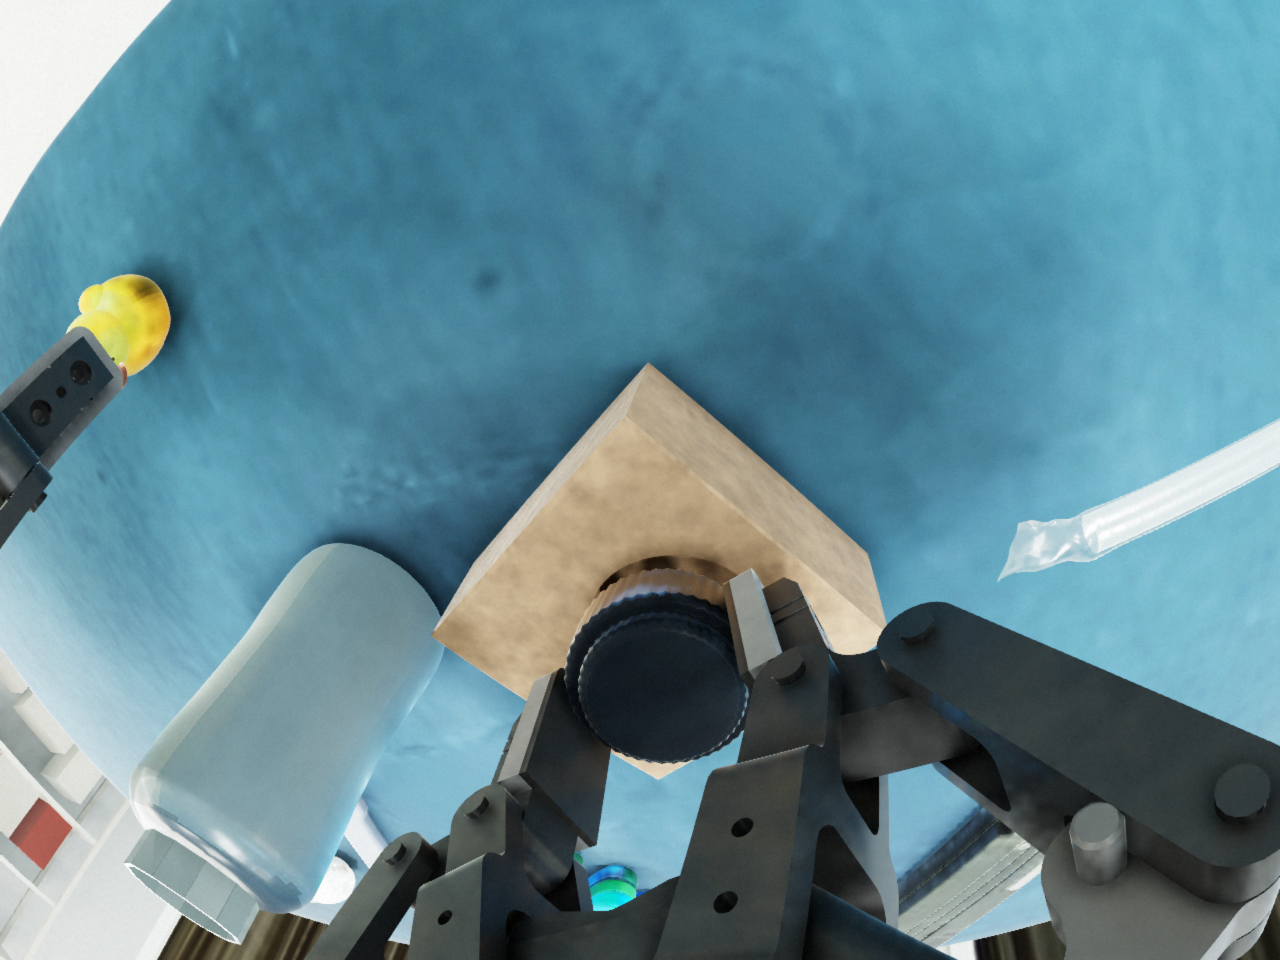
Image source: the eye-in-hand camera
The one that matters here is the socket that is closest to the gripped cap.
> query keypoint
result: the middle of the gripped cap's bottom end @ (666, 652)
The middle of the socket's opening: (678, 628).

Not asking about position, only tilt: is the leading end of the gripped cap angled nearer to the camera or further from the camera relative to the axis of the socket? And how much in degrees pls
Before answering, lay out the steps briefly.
Leading end at (666, 652)
20 mm back along its center line: (661, 699)
If it were straight, that would be at (656, 719)
The difference has a component of 18.0 px nearer to the camera
At about 3.15 px/mm, that's 18.0 / 3.15 = 5.7 mm
Its rear end leans asin(5.7 / 20) = 17° that way, so its leading end points further from the camera
So: 17° further

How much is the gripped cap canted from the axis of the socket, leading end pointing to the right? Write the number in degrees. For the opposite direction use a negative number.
-1
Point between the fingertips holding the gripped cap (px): (663, 672)
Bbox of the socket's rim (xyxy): [590, 555, 768, 688]
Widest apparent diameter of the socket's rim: 179 px
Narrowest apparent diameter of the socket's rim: 132 px
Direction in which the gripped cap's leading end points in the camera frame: [0.09, -0.21, 0.97]
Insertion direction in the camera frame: [0.14, -0.47, 0.87]
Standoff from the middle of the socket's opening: 8.7 mm
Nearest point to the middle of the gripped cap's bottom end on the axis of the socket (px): (674, 654)
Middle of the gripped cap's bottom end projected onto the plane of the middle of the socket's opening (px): (670, 627)
